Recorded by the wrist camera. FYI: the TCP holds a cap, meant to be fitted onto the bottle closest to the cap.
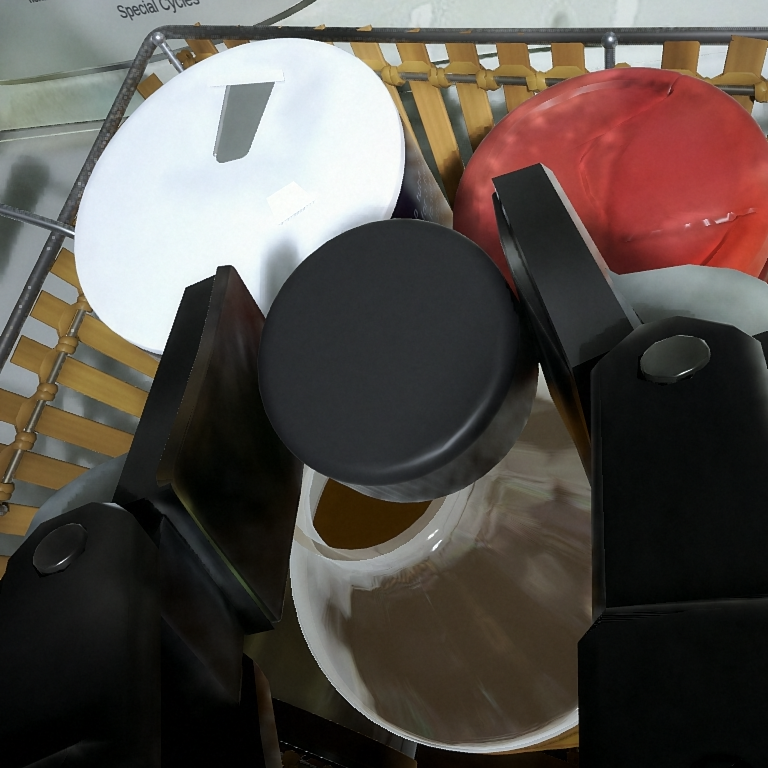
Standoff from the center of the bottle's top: 0.77 cm
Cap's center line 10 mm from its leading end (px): [390, 351]

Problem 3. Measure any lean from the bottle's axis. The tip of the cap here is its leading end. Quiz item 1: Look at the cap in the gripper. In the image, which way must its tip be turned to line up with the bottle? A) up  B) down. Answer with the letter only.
B
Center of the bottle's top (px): [359, 456]

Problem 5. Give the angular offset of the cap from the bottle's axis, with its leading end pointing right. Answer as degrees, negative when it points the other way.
-2.4

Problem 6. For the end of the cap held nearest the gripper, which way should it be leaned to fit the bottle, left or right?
left
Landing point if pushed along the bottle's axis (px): [433, 400]

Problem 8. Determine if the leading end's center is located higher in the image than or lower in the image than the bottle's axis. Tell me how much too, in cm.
0.64 cm higher
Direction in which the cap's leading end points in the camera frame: [0.30, 0.27, 0.92]
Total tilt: 7.6°
